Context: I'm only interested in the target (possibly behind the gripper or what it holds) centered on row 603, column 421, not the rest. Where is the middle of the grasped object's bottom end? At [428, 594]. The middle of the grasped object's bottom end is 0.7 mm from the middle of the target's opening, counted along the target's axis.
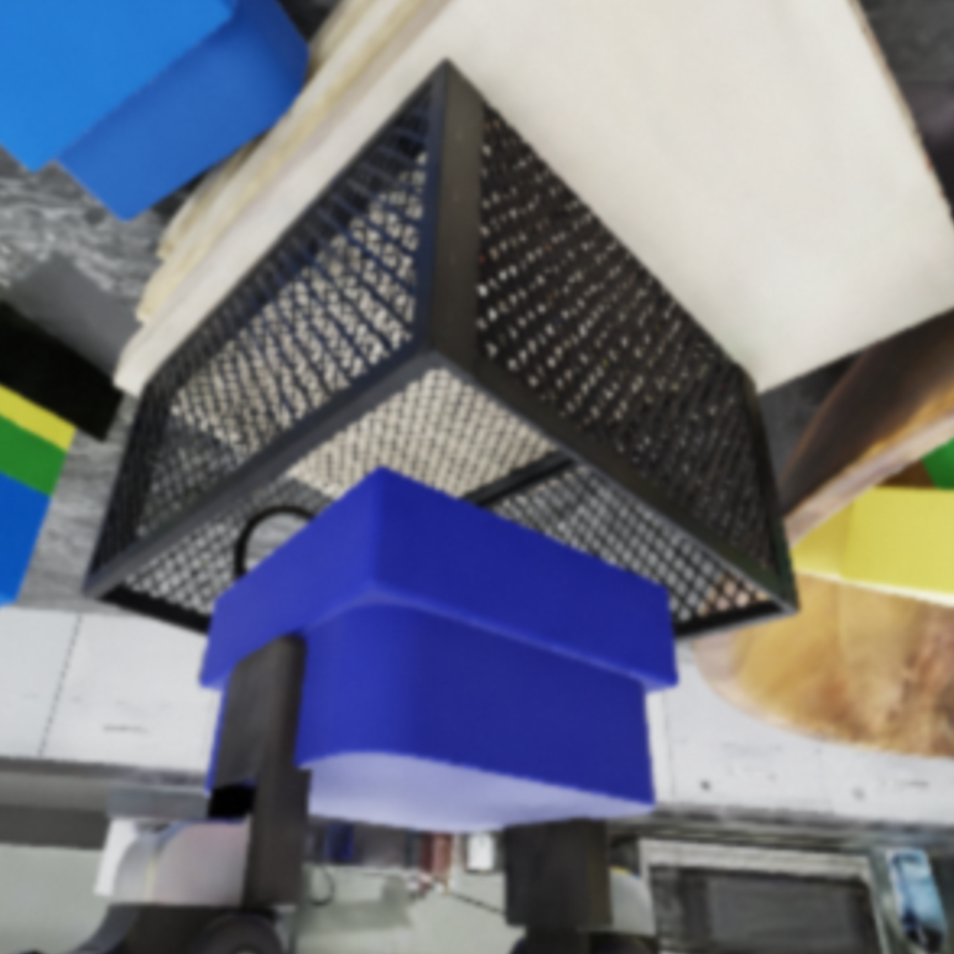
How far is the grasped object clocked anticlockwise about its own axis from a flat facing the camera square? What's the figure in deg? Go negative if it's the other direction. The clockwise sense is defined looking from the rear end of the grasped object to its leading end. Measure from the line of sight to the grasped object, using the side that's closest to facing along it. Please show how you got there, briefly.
Across its leading end, its midline runs from [280, 544] to [547, 634]
Square to the camera, that would run from [266, 586] to [593, 601]
So it's rolled about 35° clockwise
Answer: -35

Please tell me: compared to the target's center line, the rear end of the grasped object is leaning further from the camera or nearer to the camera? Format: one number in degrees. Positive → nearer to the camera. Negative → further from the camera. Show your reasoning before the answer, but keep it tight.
If it were straight, the grasped object would be seen about 66° from end-on
It's seen about 66° from end-on
Its rear end leans 66 - 66 = 0°
Answer: 0

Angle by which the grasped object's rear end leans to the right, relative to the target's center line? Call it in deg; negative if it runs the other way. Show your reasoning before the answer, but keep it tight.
Leading end at [428, 594]
30 mm back along its center line: [421, 749]
If it were straight, that would be at [419, 749]
The difference has a component of 2.4 px to the right
At about 5.69 px/mm, that's 2.4 / 5.69 = 0.4 mm
Its rear end leans asin(0.4 / 30) = 1° that way, so its leading end points to the left
Answer: 1

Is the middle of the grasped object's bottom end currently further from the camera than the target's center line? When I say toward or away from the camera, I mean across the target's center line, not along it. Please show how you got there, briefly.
Leading end at [428, 594], target at [421, 603]
Gap along the axis ≈ 0.7 mm
Pushed straight in, it lands at [428, 590]
Its miss has a component of 13.2 px nearer to the camera
Scale that way ≈ 2.05 px/mm
Offset = 13.2 / 2.05 = 6.4 mm
Answer: No

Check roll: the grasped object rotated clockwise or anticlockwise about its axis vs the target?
Anticlockwise

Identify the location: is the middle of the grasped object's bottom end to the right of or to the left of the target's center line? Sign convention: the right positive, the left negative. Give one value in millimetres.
1.4

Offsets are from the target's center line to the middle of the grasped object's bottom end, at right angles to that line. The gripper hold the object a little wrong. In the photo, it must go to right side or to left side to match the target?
Left side
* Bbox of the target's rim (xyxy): [95, 364, 788, 701]
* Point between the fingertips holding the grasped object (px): [428, 672]
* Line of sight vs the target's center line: 66 degrees
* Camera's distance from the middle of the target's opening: 14.9 cm
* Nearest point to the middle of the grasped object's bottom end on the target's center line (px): [420, 606]
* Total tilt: 1 degree
